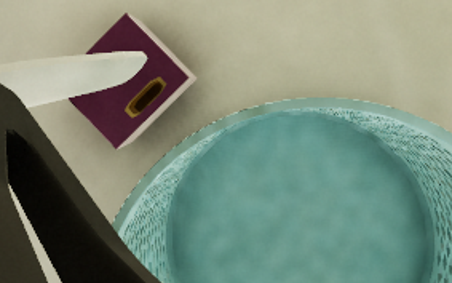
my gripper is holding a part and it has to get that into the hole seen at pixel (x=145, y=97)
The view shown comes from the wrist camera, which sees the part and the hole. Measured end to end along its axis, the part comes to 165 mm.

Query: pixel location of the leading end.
(136, 67)

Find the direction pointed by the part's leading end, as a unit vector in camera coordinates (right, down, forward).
[0.40, -0.07, 0.92]

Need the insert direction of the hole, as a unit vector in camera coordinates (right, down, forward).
[0.18, 0.00, 0.98]

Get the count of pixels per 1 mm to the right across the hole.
3.5

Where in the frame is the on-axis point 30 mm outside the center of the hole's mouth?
(131, 99)

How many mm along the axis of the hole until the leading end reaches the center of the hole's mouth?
Unclear from nearly end-on: roughly 24 to 51 mm. A look from the side would settle it.

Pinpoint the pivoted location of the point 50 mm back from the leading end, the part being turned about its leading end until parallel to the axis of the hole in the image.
(102, 62)

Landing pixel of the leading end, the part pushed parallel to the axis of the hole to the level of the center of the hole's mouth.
(152, 69)

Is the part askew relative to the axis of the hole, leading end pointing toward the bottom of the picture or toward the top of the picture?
up

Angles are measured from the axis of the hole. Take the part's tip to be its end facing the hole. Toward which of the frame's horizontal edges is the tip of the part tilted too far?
Toward the top edge

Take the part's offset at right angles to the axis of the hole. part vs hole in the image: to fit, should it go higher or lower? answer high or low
low

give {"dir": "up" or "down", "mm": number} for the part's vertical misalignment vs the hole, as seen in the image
{"dir": "up", "mm": 8}
